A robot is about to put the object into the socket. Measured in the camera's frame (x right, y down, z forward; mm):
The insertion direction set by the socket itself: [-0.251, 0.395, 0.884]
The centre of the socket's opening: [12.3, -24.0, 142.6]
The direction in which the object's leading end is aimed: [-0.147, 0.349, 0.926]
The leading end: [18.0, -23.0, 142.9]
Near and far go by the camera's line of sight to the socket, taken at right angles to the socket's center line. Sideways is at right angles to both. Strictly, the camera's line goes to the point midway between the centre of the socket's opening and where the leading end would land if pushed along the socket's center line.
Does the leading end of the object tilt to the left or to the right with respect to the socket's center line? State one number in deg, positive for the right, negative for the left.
4
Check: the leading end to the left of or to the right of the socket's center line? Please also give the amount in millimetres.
right, 5.4 mm
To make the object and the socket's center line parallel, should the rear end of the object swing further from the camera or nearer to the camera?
further
